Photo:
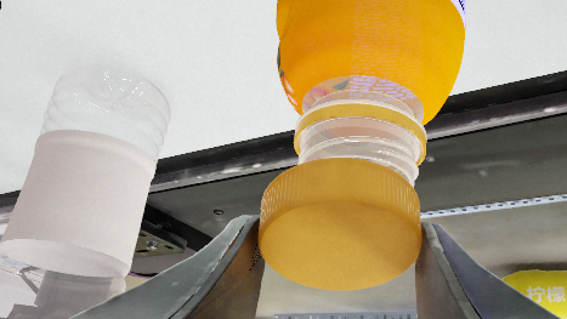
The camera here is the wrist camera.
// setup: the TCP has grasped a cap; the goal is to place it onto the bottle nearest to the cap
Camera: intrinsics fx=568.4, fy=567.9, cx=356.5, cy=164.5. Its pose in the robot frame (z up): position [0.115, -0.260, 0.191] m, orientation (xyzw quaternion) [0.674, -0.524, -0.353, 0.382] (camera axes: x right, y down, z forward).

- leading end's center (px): (340,211)

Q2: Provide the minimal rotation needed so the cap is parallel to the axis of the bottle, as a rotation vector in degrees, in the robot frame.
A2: [-1, -16, 0]

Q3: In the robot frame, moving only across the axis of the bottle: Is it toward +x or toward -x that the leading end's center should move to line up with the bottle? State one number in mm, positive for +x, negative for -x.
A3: -16.3
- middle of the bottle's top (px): (356,183)
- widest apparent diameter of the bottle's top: 115 px
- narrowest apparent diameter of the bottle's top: 49 px

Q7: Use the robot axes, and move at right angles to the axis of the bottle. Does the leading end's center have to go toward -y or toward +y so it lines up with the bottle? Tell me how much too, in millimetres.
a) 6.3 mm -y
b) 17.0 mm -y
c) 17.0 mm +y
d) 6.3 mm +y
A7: a

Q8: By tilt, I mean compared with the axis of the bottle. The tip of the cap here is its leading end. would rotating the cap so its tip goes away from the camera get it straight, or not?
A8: no

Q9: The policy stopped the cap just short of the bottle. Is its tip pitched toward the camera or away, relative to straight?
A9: Its tip is pitched away from the camera.
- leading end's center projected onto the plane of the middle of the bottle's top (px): (346,154)

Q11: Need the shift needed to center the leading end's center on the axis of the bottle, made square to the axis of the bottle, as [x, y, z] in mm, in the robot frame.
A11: [-16.3, -6.3, 0.0]

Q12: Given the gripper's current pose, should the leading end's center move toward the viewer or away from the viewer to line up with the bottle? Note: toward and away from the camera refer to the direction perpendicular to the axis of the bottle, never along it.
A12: away

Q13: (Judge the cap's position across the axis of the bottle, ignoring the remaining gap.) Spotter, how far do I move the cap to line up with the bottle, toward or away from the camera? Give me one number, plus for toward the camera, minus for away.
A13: -17.1 mm
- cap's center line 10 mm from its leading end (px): (340,244)
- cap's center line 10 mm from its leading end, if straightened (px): (337,248)

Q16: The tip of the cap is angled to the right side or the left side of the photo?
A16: It is angled to the left side.
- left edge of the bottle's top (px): (299,178)
